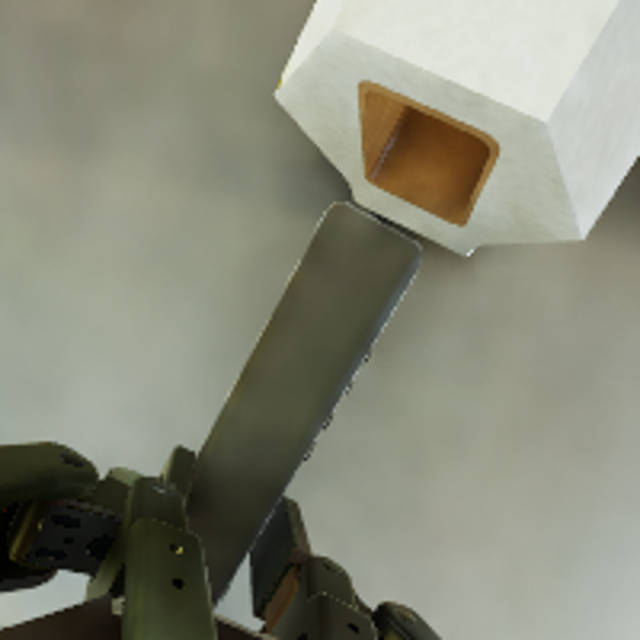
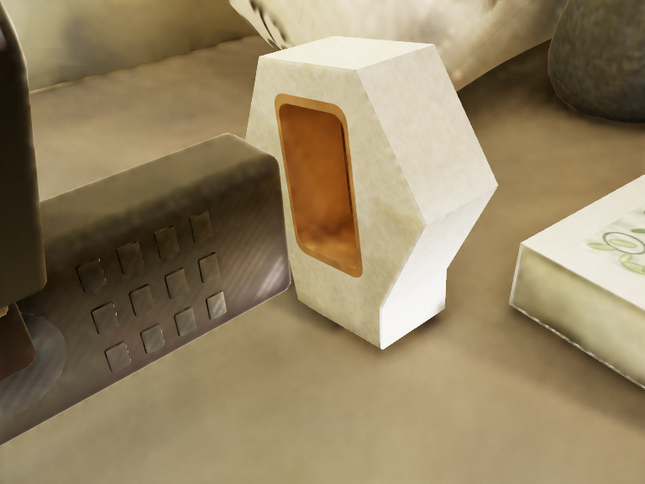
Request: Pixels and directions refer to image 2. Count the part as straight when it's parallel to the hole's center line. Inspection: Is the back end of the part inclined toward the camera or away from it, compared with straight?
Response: The back end is inclined 1.6° away from the camera.
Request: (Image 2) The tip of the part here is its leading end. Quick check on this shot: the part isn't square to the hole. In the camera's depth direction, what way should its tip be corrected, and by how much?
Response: Away from the camera, 1.6°
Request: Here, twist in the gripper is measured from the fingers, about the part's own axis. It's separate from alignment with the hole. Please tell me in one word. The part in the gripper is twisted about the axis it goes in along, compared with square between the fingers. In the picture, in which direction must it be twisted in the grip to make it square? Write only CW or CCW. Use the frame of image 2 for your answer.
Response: CW
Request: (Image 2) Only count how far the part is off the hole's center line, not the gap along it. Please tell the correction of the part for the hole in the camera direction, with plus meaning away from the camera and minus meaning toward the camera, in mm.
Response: -1.2 mm
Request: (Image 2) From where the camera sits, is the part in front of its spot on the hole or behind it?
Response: behind
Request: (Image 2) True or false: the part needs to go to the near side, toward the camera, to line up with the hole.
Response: True
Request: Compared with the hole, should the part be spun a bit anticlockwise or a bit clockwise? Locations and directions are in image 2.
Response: anticlockwise
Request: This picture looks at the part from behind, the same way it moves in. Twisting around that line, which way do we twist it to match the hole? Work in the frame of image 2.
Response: Counterclockwise.
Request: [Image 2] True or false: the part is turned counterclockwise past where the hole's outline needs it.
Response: False
